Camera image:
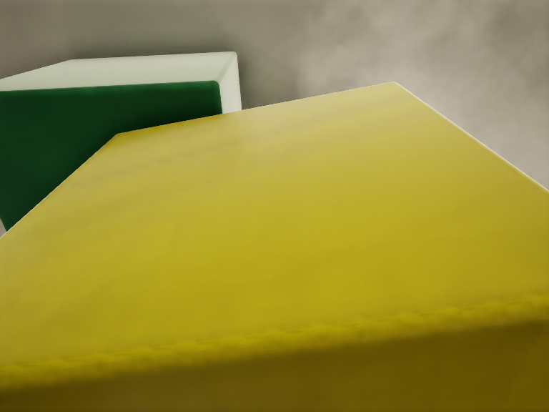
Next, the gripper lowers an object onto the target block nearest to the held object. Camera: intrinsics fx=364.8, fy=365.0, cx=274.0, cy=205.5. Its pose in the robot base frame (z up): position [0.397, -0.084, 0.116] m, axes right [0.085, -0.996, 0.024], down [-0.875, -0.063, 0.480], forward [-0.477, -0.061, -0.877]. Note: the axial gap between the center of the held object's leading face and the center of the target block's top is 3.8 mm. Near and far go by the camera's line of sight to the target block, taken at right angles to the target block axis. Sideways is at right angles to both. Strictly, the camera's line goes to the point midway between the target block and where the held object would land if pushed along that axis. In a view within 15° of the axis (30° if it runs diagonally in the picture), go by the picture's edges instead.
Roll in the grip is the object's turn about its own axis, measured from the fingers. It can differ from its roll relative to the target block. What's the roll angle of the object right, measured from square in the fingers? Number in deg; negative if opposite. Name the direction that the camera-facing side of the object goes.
-9.0
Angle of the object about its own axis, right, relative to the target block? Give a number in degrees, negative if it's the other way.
-8.0
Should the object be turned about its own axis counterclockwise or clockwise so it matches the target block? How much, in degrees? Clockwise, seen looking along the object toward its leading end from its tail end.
clockwise, 8.0 degrees
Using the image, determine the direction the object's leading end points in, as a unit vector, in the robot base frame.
[0.03, -0.02, -1.00]
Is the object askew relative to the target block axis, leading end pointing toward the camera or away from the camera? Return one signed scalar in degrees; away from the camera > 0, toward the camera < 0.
-1.7
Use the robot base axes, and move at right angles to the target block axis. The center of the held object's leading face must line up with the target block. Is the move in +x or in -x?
-x
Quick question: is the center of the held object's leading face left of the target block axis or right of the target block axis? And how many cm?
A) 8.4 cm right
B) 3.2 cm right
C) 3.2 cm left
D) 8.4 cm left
B
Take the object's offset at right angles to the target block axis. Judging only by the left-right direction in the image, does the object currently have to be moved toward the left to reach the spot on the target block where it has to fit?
Yes
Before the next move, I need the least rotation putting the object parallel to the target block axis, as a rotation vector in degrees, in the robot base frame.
[1, 1, 0]
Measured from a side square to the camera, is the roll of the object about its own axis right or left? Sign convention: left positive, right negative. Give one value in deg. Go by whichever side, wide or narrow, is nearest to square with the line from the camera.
9.5
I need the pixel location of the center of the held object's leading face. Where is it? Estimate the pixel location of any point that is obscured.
[277, 226]
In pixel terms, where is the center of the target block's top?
[113, 210]
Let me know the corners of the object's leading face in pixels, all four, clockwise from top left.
[114, 132], [397, 79], [401, 297], [195, 325]
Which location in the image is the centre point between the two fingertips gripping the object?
[278, 280]
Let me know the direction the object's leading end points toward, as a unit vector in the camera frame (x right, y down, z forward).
[0.00, -0.50, 0.87]
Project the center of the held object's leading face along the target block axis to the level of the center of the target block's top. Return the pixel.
[276, 216]
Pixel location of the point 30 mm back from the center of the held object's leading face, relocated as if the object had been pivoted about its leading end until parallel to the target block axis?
[283, 346]
